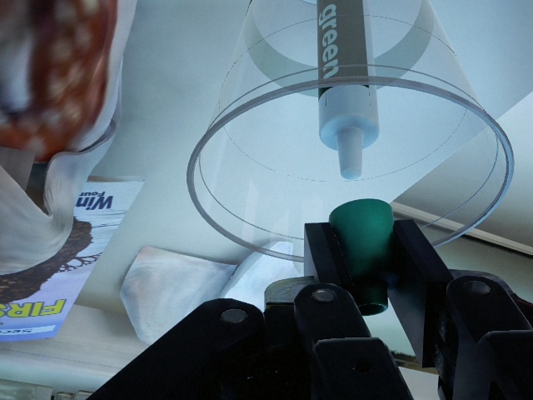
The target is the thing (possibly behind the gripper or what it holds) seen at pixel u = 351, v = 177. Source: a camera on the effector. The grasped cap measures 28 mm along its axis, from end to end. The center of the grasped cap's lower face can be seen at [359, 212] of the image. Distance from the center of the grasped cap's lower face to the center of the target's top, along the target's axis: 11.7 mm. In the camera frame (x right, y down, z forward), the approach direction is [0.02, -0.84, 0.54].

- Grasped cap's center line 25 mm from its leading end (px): [367, 300]
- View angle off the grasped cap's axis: 63°
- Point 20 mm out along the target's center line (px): [355, 239]
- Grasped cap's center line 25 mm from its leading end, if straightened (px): [365, 297]

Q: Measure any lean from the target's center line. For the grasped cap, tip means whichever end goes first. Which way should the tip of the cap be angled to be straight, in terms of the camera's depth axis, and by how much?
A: Away from the camera, 4°

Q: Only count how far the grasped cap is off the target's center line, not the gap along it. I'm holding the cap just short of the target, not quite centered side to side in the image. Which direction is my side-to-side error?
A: Rightward.

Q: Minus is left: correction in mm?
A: -1.6 mm
